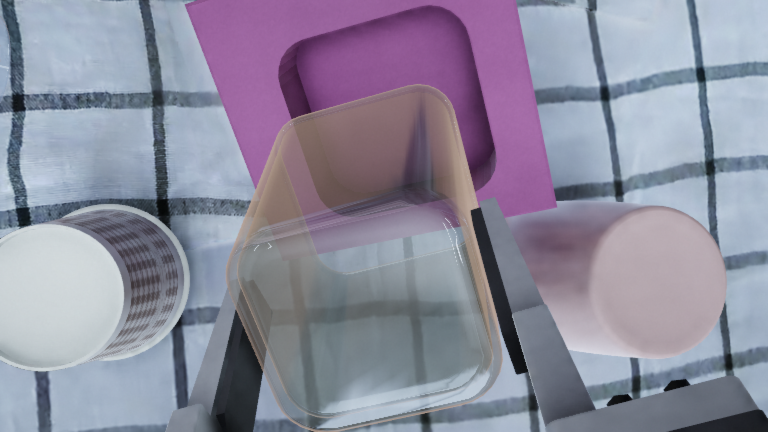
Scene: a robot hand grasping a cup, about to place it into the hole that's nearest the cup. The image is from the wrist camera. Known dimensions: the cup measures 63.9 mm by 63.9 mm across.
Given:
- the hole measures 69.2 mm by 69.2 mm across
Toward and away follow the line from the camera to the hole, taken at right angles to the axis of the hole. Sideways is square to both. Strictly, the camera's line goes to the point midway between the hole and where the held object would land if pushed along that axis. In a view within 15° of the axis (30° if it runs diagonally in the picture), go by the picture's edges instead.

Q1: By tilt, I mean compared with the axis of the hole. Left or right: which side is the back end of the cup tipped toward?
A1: Right
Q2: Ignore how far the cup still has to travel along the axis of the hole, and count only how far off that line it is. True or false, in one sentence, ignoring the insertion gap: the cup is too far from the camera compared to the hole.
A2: True, it is too far from the camera.
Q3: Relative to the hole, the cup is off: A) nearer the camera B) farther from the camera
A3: B
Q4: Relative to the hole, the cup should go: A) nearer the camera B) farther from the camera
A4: A
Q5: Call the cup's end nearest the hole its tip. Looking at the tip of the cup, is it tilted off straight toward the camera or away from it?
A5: Away
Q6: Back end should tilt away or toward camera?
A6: away
